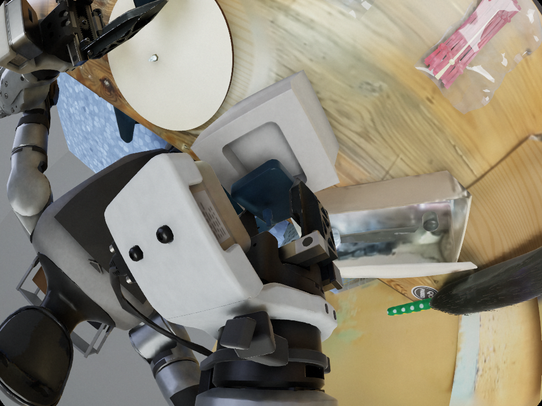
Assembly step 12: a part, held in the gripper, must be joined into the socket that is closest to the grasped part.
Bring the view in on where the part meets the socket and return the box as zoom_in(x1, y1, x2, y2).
zoom_in(150, 100, 350, 300)
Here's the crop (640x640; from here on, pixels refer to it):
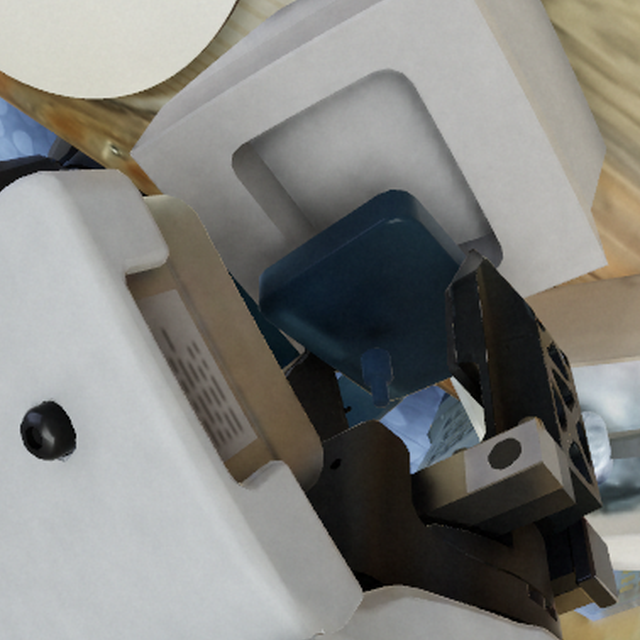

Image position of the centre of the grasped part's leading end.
[393, 296]

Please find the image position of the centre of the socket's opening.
[374, 208]

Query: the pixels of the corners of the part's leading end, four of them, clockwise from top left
[248, 279], [398, 179], [522, 311], [388, 384]

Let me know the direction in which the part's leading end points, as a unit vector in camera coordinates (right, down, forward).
[-0.11, -0.75, 0.66]

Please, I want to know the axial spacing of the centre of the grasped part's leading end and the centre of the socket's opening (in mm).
11.5 mm

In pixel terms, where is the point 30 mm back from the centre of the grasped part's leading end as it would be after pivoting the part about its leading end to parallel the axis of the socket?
[388, 377]

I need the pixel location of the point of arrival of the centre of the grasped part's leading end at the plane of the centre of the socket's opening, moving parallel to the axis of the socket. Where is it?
[395, 269]

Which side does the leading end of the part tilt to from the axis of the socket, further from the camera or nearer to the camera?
Nearer

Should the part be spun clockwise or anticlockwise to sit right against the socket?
clockwise

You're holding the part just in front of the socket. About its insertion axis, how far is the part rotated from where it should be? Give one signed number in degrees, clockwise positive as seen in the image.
-6°

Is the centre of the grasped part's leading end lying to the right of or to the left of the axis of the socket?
Right

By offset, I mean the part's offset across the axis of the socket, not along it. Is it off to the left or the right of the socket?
right

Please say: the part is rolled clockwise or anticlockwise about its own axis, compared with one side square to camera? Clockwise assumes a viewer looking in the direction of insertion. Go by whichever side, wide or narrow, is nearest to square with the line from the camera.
Anticlockwise

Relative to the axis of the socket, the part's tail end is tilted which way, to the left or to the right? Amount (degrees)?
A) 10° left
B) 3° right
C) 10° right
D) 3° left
C

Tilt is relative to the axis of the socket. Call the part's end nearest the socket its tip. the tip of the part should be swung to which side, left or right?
right

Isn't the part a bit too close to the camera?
No

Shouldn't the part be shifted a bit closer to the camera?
Yes

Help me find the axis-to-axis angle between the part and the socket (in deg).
12°
